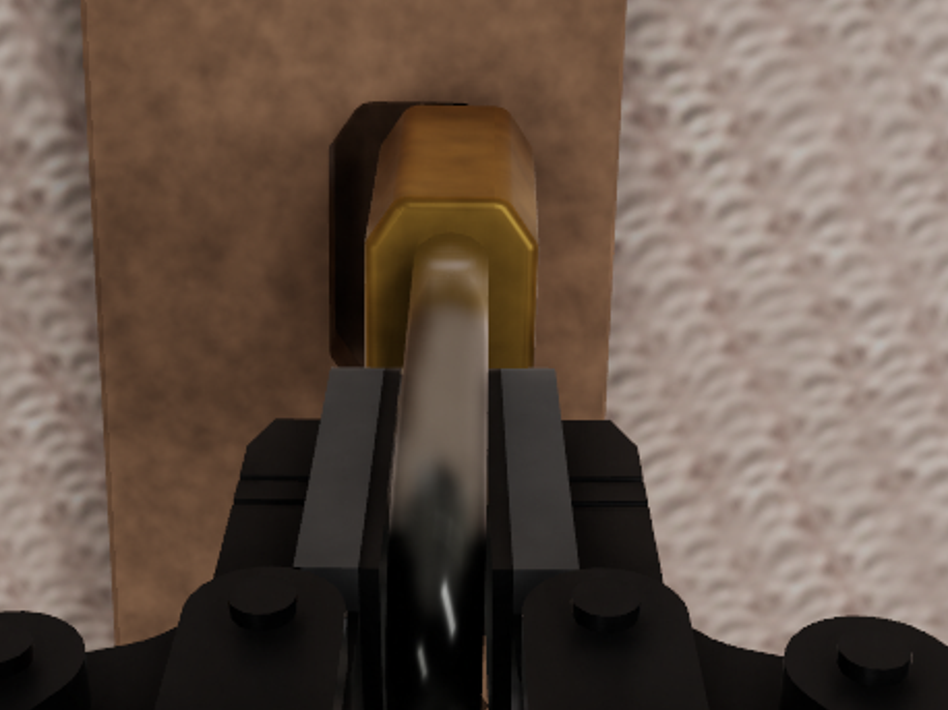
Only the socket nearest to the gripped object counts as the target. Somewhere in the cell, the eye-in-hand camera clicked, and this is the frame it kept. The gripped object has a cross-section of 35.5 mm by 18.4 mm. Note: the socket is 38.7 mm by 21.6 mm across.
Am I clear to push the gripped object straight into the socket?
Not yet. Tilt the gripped object's back end 6° toward the camera, pivoting on its leading end. Move the gripped object 4.8 mm left and 2.9 mm away from the camera. Then guide it straight in.
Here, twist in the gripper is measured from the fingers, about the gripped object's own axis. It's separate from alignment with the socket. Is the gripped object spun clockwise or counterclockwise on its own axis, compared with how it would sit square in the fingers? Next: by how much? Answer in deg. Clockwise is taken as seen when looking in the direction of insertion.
clockwise, 1°
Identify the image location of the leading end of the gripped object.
(455, 241)
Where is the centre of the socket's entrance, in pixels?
(415, 255)
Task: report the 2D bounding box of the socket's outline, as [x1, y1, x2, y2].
[328, 101, 503, 399]
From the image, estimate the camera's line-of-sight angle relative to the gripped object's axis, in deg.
23°
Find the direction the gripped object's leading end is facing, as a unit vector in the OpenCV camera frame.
[0.05, -0.46, 0.89]
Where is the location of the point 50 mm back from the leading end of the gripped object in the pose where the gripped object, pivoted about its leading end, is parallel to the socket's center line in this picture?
(450, 384)
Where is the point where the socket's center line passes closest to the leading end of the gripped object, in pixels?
(414, 261)
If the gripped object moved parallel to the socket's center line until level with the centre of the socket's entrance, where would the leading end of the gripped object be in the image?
(455, 235)
